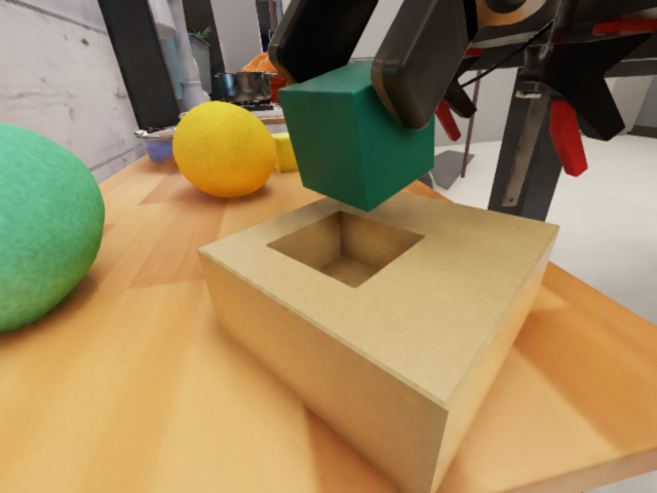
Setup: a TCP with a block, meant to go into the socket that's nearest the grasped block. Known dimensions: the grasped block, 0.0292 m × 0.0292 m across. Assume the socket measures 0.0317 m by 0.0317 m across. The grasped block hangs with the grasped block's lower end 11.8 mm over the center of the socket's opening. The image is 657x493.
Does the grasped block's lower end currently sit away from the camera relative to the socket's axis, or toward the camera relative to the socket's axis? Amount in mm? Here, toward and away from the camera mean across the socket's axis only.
19.4 mm away
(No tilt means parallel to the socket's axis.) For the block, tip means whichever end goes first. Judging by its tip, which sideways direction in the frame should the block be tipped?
Left
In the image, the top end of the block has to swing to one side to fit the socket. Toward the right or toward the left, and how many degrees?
Toward the right, 8°
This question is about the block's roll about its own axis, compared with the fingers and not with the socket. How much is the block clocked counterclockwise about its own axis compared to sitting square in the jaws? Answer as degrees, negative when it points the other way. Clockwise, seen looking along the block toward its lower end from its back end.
-6
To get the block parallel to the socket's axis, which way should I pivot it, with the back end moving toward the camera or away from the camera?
Away
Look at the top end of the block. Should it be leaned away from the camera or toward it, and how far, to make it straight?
Away from the camera, 10 degrees
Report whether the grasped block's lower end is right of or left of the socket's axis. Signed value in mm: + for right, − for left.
5.9
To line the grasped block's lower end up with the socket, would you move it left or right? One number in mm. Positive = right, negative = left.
-5.9
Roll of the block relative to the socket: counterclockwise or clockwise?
Clockwise
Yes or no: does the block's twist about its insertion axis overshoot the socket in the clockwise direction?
Yes
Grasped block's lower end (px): (366, 178)
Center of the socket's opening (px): (345, 240)
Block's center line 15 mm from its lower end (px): (359, 129)
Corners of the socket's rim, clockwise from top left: (264, 245), (340, 210), (426, 236), (355, 288)
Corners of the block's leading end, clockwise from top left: (302, 187), (365, 152), (435, 168), (367, 214)
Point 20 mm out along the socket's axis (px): (344, 168)
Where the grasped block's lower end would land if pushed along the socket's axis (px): (365, 213)
